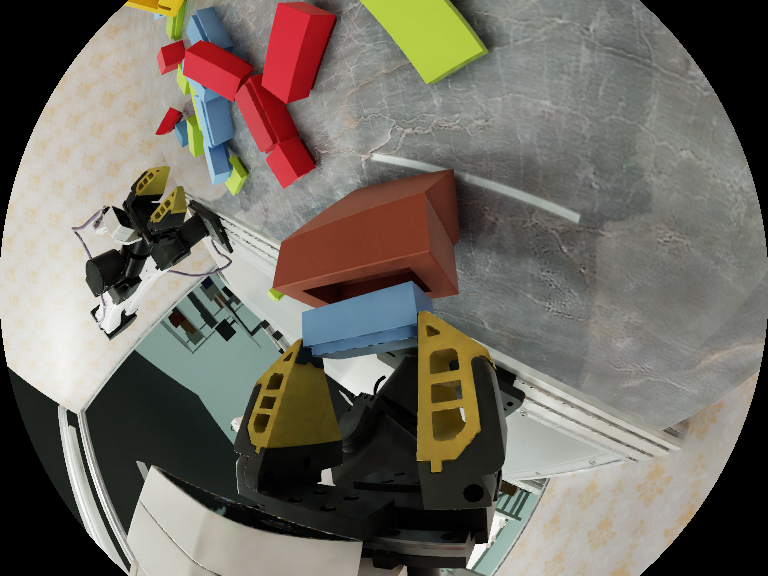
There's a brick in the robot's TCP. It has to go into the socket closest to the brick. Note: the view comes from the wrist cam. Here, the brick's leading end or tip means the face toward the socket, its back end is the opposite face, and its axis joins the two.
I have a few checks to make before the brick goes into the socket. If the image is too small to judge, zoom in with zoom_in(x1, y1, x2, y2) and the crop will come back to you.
zoom_in(210, 170, 480, 440)
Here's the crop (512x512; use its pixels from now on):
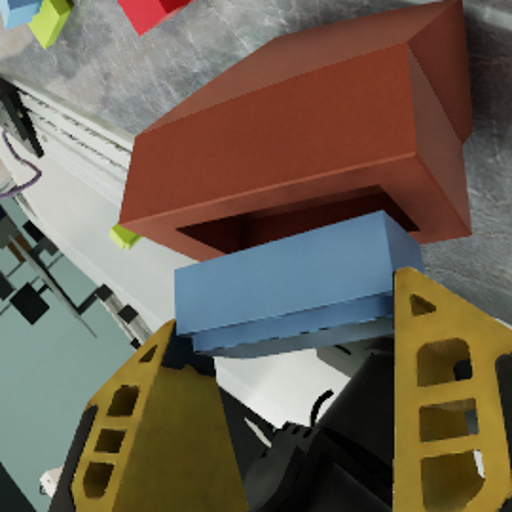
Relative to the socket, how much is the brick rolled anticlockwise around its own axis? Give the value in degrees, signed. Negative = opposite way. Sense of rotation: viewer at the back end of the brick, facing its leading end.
-2
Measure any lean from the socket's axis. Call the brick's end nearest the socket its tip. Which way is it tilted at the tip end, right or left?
left
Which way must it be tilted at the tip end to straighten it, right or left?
right
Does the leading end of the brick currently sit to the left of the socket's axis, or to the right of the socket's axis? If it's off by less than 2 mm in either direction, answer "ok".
ok
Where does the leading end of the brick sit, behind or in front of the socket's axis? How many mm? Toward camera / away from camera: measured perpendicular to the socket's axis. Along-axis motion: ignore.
Behind, 0.3 mm
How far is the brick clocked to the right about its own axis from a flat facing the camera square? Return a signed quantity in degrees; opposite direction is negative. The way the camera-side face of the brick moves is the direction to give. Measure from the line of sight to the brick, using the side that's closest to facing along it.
-27
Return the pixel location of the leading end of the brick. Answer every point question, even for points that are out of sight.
[295, 257]
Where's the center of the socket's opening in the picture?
[294, 229]
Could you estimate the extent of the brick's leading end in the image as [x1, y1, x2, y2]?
[173, 209, 419, 289]
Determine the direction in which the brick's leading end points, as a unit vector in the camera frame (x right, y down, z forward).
[-0.12, -0.92, 0.37]
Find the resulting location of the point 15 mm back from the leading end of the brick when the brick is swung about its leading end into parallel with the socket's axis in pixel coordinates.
[294, 309]
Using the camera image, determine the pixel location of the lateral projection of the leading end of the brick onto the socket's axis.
[293, 257]
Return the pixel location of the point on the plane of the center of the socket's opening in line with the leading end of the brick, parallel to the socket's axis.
[296, 230]
